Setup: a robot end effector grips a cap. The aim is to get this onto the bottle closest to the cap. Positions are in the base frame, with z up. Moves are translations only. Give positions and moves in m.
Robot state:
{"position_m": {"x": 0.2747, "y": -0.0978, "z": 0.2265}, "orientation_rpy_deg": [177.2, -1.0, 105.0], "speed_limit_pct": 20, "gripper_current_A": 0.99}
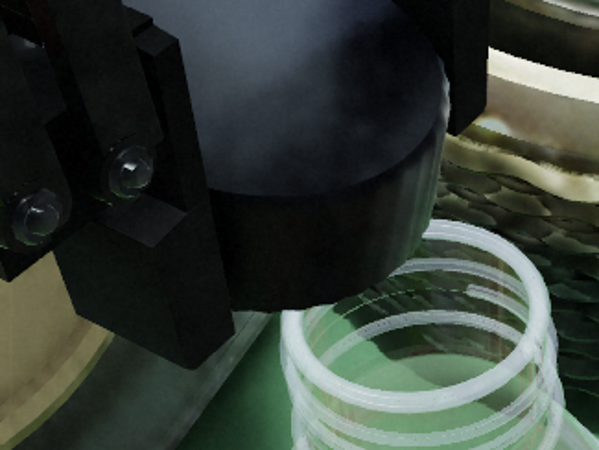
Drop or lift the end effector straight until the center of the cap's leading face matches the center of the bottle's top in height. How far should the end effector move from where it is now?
{"x": 0.0000, "y": 0.0000, "z": -0.0166}

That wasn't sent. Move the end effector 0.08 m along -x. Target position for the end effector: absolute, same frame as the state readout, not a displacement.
{"x": 0.1947, "y": -0.0978, "z": 0.2265}

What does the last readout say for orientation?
[177.2, -1.0, 105.0]
